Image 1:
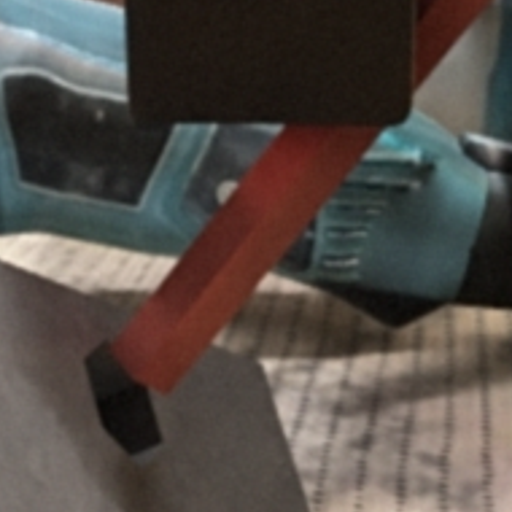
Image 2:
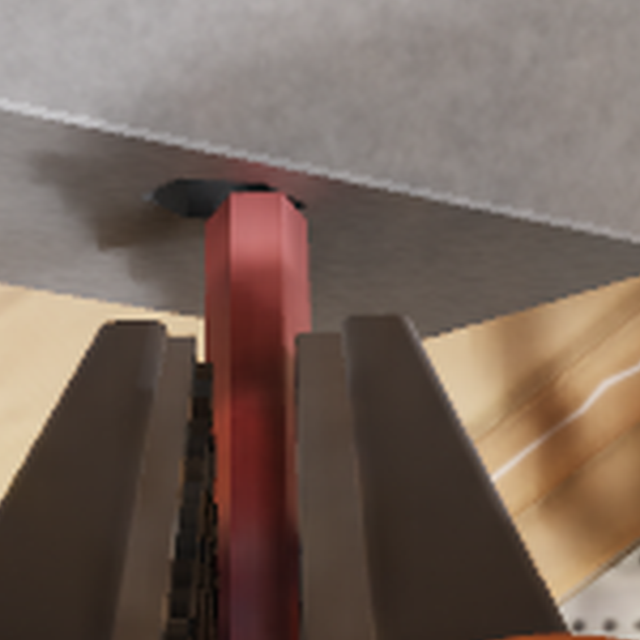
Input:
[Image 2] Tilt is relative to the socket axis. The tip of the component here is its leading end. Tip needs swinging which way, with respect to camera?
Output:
Toward the camera.
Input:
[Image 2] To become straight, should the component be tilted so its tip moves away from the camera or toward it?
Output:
It should be tilted so its tip moves toward the camera.
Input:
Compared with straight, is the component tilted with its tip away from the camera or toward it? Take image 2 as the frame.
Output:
It's tilted with its tip away from the camera.
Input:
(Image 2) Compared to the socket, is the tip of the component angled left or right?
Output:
Left.
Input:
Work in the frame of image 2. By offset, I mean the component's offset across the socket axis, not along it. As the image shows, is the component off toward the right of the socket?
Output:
Yes
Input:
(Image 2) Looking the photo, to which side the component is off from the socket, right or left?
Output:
Right
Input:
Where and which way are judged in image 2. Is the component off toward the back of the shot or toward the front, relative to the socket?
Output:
Toward the front
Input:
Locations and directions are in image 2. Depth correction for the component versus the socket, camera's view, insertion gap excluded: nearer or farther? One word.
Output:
farther
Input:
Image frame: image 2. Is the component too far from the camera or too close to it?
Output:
Too close to the camera, by 1.9 mm.
